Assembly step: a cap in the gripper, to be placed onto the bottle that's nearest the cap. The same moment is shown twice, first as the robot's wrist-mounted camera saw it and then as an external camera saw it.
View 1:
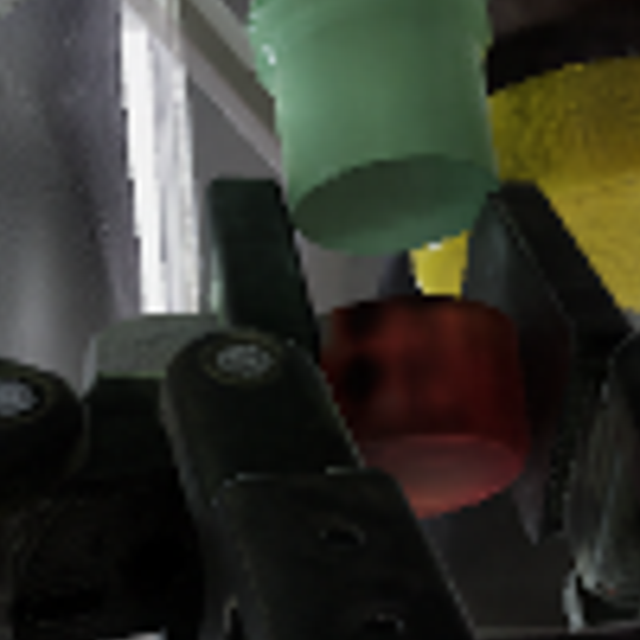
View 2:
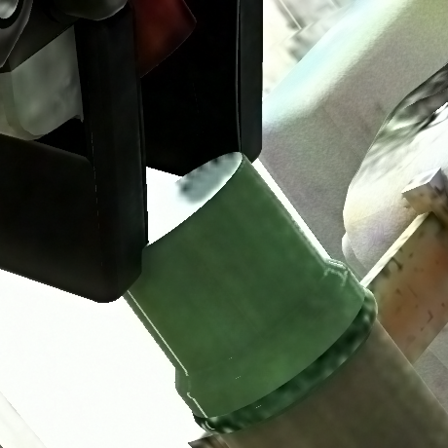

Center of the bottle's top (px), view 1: (397, 208)
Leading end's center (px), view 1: (392, 351)
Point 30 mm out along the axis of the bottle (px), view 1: (435, 491)
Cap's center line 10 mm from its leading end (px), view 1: (403, 446)
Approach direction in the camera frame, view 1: [-0.05, -0.80, 0.60]
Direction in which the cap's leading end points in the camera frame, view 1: [-0.02, -0.76, 0.65]
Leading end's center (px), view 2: (112, 76)
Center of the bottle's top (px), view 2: (169, 207)
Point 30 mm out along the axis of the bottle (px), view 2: (16, 3)
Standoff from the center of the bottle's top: 16.5 mm
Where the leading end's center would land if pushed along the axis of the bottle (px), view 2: (194, 187)
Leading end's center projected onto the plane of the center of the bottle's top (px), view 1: (372, 198)
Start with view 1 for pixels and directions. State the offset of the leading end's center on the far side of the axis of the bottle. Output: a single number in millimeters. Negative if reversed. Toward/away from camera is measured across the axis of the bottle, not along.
-3.1
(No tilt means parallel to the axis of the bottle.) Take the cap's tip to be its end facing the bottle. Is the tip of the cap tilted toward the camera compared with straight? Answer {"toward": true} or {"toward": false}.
{"toward": false}
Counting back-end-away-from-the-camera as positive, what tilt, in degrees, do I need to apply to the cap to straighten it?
4.2 degrees
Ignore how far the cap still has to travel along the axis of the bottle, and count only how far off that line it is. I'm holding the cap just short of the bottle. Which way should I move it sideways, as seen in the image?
Right.
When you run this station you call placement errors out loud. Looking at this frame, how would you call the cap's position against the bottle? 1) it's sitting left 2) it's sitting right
1
